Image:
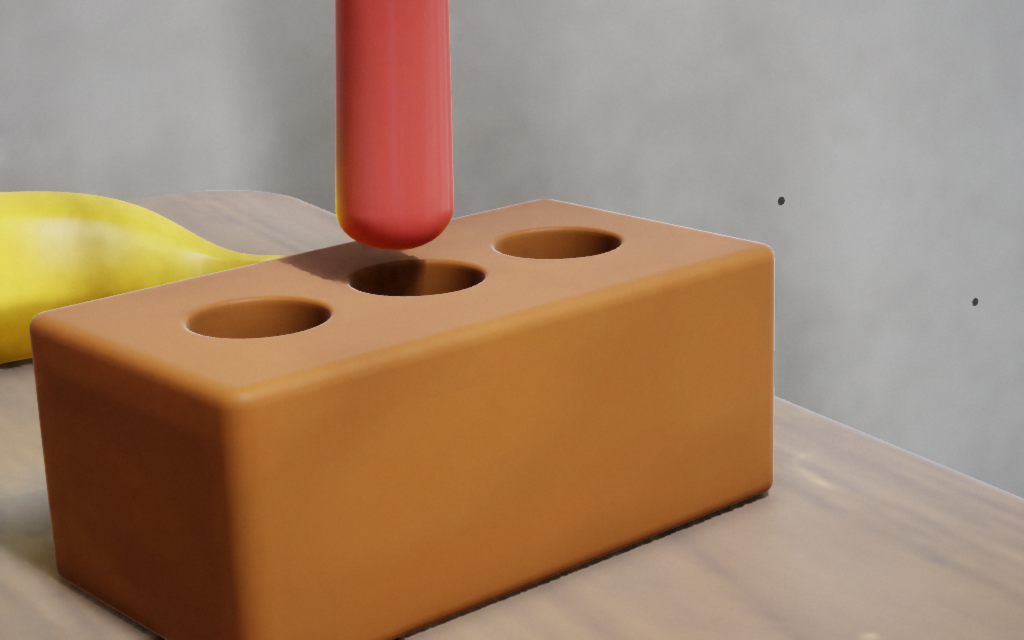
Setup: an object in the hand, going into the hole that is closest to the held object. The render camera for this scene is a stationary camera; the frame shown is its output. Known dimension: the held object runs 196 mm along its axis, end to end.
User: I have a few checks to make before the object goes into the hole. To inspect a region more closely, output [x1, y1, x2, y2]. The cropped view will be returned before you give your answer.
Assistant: [230, 20, 610, 400]
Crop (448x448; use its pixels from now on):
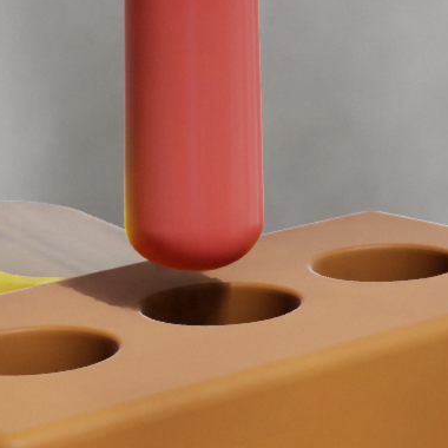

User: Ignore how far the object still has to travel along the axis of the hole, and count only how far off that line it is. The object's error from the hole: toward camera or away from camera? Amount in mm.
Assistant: Away from camera, 0.9 mm.

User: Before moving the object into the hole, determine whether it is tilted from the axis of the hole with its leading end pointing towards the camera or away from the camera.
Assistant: Towards

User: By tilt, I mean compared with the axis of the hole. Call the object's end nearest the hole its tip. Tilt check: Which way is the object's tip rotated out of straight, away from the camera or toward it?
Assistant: The tip is rotated 6° toward the camera.

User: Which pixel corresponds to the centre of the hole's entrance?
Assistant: (220, 304)

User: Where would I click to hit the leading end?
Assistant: (195, 269)

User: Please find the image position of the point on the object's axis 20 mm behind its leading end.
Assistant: (188, 108)

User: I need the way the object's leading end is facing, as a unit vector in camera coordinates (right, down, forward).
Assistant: [0.03, 0.99, 0.16]

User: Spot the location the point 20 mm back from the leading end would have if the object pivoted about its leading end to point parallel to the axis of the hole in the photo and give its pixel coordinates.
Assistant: (187, 110)

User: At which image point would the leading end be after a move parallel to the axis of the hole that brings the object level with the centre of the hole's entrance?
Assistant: (196, 303)
